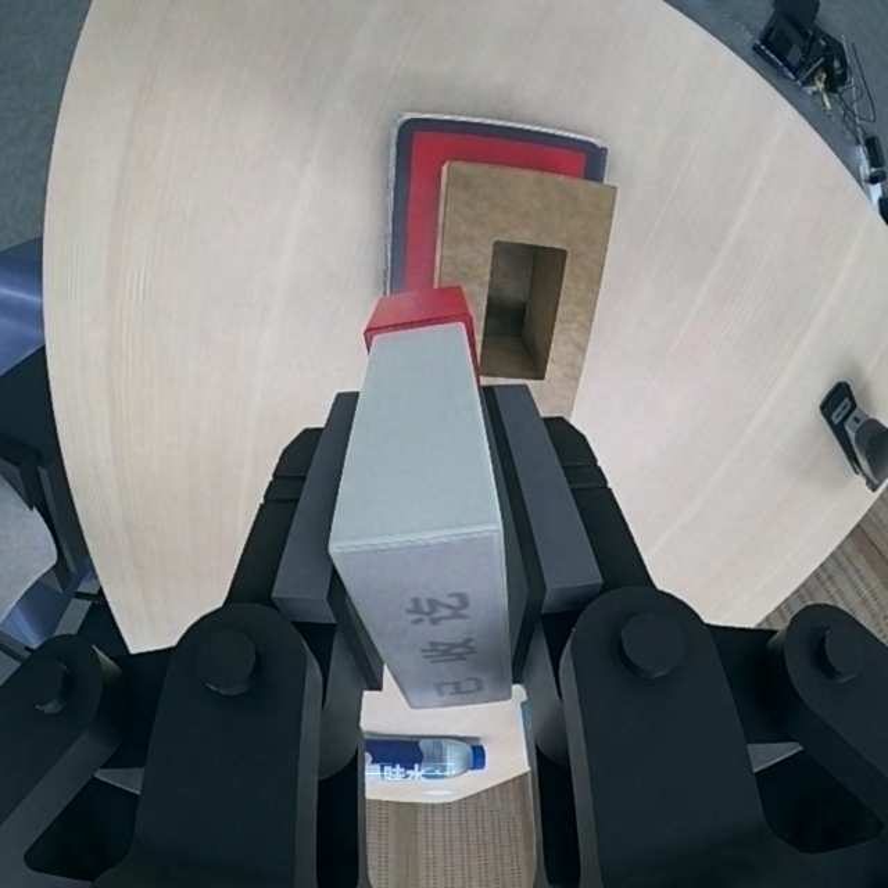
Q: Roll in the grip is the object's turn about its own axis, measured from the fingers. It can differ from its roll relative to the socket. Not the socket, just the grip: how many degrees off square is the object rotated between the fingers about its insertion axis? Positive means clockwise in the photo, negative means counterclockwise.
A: -6.3°

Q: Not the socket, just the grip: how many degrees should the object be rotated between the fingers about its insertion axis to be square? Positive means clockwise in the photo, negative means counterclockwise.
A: 6.3°

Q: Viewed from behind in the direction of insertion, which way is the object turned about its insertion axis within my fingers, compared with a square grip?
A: Anticlockwise

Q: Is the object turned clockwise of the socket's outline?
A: No.

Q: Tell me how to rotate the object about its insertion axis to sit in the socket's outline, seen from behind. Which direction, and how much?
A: Clockwise, 12.3 degrees

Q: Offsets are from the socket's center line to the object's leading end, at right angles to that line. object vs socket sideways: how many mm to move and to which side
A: 25.7 mm, right
